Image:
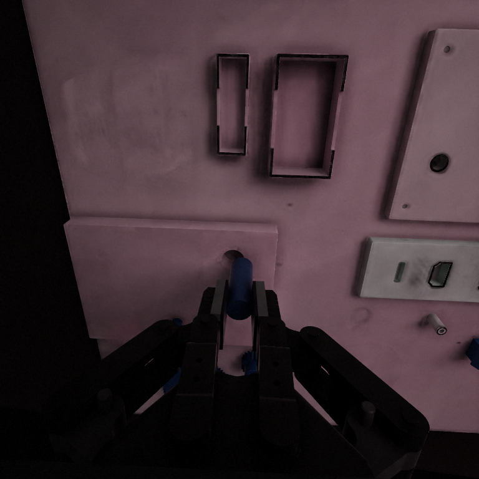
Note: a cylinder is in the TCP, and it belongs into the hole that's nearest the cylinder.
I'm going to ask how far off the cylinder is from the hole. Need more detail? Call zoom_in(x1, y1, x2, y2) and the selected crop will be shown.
zoom_in(180, 220, 280, 320)
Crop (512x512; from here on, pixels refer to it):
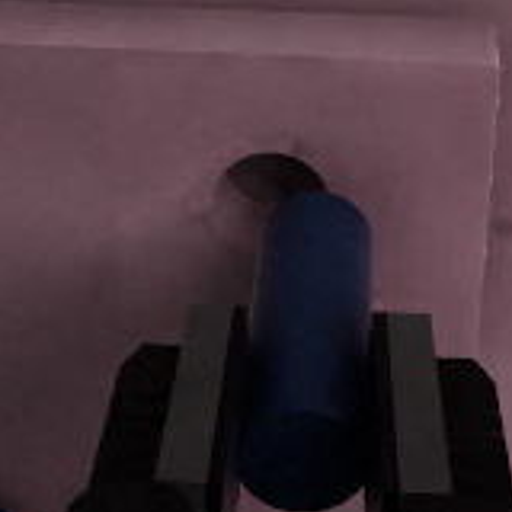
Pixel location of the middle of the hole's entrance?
(271, 205)
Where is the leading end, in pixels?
(316, 237)
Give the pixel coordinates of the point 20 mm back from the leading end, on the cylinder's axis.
(311, 318)
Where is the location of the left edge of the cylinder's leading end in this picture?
(260, 232)
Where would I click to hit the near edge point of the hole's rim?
(275, 154)
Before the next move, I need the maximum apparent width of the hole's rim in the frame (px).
115
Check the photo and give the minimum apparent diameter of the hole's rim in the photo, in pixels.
100
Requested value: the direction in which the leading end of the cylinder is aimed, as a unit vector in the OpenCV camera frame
[0.04, -0.43, 0.90]
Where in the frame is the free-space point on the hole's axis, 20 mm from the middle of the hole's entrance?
(261, 282)
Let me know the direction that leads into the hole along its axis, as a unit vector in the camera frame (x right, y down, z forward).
[0.04, -0.43, 0.90]
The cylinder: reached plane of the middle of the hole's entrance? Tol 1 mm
no
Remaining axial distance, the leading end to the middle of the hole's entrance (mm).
5.3 mm
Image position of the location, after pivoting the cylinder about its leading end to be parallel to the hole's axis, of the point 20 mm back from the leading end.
(311, 319)
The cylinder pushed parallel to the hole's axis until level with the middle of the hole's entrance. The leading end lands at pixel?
(318, 218)
